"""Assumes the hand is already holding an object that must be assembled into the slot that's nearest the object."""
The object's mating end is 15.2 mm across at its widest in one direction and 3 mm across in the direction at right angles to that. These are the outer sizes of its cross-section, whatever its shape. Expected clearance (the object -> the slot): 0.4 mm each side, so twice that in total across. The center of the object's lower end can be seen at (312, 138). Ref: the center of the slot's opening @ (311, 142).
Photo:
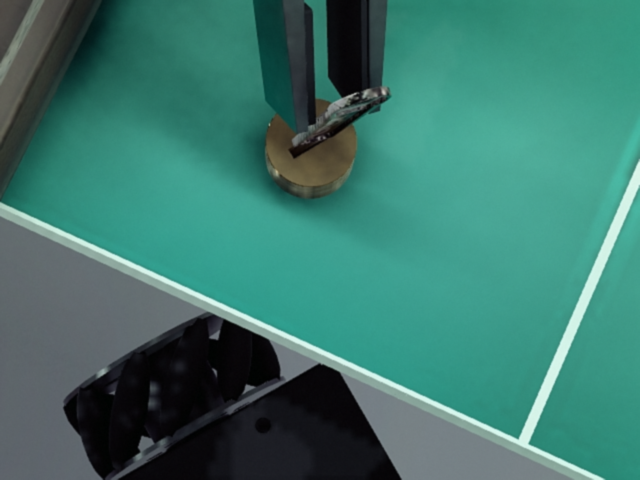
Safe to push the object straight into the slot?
Not yet. Swing the object's upper end 17° to the left, pivoting on its bottom. Turn it 13° anticlockwise, as seen from its upper end. Then guide it straight in.
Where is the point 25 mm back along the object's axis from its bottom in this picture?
(337, 119)
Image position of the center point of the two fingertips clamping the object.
(322, 102)
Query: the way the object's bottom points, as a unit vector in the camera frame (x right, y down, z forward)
[-0.32, 0.18, 0.93]
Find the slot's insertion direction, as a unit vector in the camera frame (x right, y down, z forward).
[-0.03, 0.16, 0.99]
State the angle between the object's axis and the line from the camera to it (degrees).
23
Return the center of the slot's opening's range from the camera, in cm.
52.0 cm
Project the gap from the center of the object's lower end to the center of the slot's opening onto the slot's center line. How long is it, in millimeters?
Unclear when looking along the axis: about 0 to 28 mm. A look from the side would settle it.
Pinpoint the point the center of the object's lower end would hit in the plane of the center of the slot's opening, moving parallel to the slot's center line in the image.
(312, 140)
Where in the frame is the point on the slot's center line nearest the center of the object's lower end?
(311, 139)
